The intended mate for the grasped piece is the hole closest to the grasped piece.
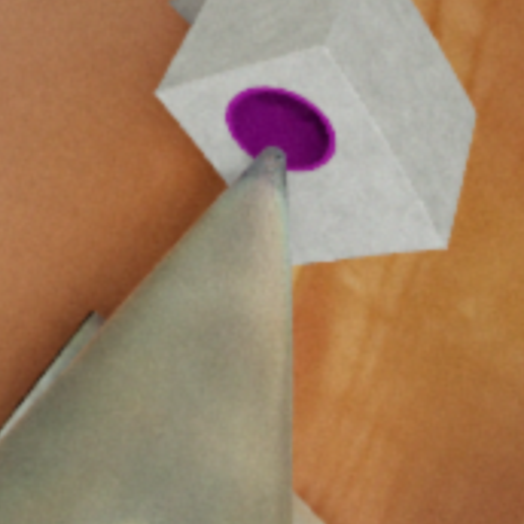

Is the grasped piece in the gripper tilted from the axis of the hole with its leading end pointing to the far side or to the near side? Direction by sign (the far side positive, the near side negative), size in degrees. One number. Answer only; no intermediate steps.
1

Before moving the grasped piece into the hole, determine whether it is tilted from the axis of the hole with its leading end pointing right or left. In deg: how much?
left, 1°

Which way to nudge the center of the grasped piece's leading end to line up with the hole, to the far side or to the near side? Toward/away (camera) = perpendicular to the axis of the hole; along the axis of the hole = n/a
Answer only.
near side

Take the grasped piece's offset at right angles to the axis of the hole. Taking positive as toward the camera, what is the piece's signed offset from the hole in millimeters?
-2.0 mm
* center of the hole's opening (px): (280, 130)
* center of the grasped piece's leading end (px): (276, 149)
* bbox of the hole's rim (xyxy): [232, 91, 329, 167]
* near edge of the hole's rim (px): (293, 97)
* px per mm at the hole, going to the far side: 4.0
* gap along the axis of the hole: 3.7 mm
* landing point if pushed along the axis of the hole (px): (280, 138)
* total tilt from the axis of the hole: 2°
